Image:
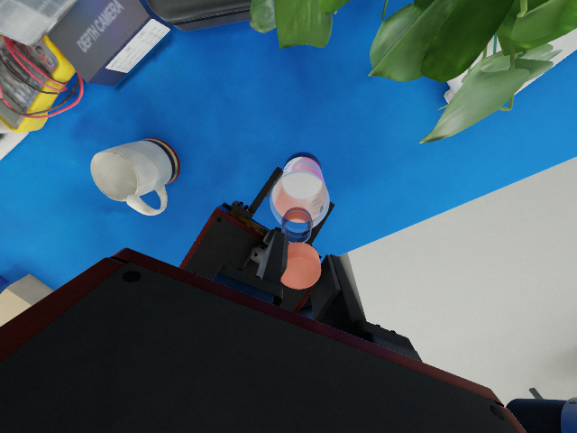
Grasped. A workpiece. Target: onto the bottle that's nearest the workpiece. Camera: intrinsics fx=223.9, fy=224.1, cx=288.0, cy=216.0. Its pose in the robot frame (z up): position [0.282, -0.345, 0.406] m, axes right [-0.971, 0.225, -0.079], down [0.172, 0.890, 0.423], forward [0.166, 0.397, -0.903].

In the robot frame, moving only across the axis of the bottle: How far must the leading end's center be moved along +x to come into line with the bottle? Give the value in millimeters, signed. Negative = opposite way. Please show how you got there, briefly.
Move right ≈ -3.5 mm, along [-0.96, 0.28, 0.00]
Move farther from the camera ≈ -4.6 mm, along [0.28, 0.96, 0.00]
x: -3.5 × -0.96 + -4.6 × 0.28 = 2.1 mm
So: 2.1
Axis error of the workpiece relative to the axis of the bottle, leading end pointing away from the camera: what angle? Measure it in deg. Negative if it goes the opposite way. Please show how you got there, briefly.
If it were straight, the workpiece would be seen about 36° from end-on
It's seen about 34° from end-on
Its back end leans 36 - 34 = 2° closer to the camera, so its leading end points farther from the camera
So: 2
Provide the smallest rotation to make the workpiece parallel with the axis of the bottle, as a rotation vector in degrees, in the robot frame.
[-1, 2, 0]
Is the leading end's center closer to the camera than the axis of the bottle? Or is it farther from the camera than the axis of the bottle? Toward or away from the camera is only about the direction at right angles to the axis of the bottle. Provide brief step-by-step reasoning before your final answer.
Leading end at (298, 259), bottle at (296, 231)
Gap along the axis ≈ 33.1 mm
Pushed straight on, it lands at (300, 236)
Its miss has a component of 4.7 px farther from the camera
Scale that way ≈ 1.03 px/mm
Offset = 4.7 / 1.03 = 4.6 mm
So: Farther
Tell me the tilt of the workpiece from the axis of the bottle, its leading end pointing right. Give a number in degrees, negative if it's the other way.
-1
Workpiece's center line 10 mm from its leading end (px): (298, 268)
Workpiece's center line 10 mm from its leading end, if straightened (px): (298, 268)
